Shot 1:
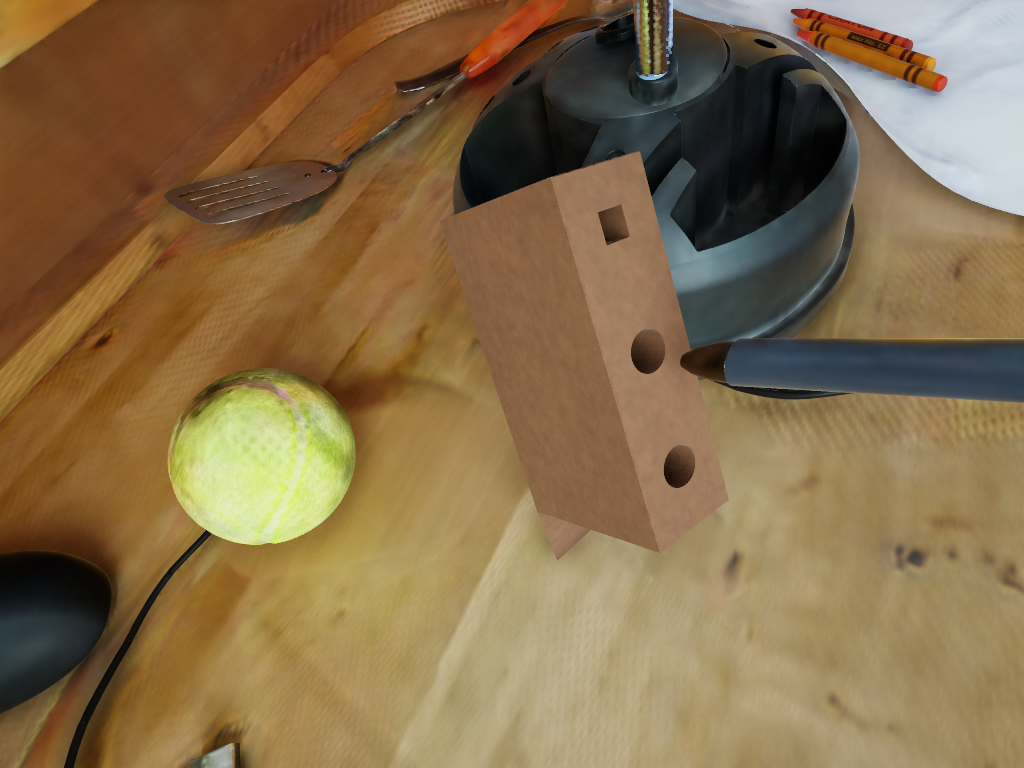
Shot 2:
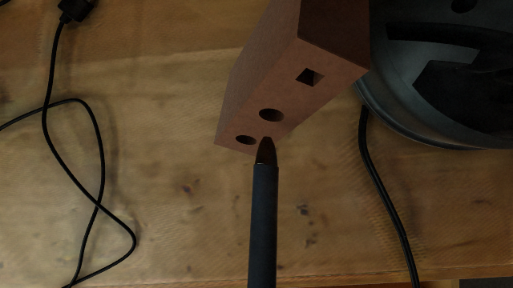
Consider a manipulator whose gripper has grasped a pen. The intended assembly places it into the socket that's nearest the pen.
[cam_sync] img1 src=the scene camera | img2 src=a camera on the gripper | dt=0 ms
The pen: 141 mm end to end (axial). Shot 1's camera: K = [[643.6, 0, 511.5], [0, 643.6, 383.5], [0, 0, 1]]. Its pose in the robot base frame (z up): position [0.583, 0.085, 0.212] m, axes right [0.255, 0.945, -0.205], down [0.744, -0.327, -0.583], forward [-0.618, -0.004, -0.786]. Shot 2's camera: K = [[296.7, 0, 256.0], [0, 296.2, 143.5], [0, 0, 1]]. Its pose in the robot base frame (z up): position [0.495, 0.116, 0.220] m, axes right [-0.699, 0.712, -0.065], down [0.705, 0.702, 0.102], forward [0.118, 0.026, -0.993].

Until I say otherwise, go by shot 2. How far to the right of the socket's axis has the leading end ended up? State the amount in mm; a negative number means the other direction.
-0.5
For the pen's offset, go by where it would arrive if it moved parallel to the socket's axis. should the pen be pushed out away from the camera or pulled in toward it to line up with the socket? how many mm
pulled in toward the camera, 2.5 mm
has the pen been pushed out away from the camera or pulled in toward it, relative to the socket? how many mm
pushed out away from the camera, 2.5 mm
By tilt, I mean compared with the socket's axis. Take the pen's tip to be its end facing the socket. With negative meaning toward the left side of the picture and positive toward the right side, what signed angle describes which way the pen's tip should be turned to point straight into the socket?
+6°
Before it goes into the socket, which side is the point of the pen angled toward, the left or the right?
It's angled toward the left.
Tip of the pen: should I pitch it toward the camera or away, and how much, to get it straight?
Away, 7°
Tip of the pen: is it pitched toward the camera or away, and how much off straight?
Toward, 7°
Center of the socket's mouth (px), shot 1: (648, 351)
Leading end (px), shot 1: (683, 361)
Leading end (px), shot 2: (267, 136)
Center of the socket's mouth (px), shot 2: (271, 115)
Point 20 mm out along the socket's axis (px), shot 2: (265, 159)
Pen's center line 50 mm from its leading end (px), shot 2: (262, 269)
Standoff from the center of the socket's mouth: 8.9 mm
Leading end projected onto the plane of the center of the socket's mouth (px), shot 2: (269, 118)
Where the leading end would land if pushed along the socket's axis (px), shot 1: (652, 360)
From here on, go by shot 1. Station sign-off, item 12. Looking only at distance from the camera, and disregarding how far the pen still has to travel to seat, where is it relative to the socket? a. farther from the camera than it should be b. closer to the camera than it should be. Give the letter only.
a
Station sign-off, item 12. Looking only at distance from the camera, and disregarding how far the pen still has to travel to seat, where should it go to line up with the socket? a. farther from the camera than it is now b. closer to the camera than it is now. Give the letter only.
b
